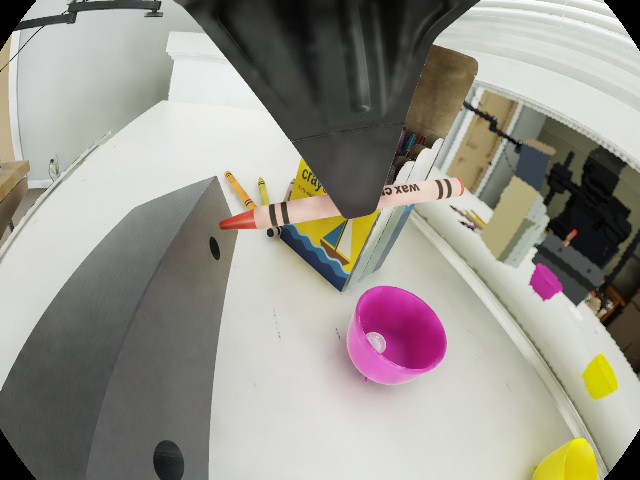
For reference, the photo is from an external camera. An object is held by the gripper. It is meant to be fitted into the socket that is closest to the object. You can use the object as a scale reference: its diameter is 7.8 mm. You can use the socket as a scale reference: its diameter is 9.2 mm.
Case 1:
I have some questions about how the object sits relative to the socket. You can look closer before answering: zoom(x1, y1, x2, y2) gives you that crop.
zoom(160, 150, 290, 280)
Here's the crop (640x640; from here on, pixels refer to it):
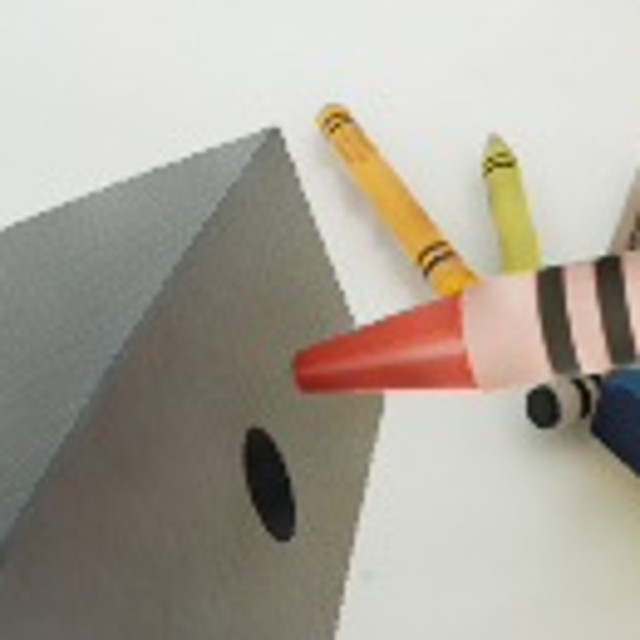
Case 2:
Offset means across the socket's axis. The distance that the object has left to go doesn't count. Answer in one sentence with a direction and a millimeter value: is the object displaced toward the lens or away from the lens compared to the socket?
It is displaced 4 mm toward the lens.
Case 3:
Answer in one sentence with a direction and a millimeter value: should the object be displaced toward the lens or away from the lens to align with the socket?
It should be displaced 4 mm away from the lens.
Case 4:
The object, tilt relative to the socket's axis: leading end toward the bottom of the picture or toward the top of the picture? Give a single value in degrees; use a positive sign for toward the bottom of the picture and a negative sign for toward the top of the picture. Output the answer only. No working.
-5.3
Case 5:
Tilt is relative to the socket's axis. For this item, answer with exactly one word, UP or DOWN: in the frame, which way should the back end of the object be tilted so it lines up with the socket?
UP
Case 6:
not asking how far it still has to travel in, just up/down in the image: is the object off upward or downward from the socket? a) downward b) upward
b
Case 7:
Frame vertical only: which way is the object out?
Toward the top
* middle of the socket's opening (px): [270, 484]
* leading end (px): [297, 372]
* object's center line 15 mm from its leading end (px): [498, 333]
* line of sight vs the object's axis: 72.0 degrees
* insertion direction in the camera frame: [-0.96, 0.26, -0.03]
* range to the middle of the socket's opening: 9.8 cm
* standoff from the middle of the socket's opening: 6 mm
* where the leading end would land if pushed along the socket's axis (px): [222, 396]
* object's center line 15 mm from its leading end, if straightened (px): [493, 313]
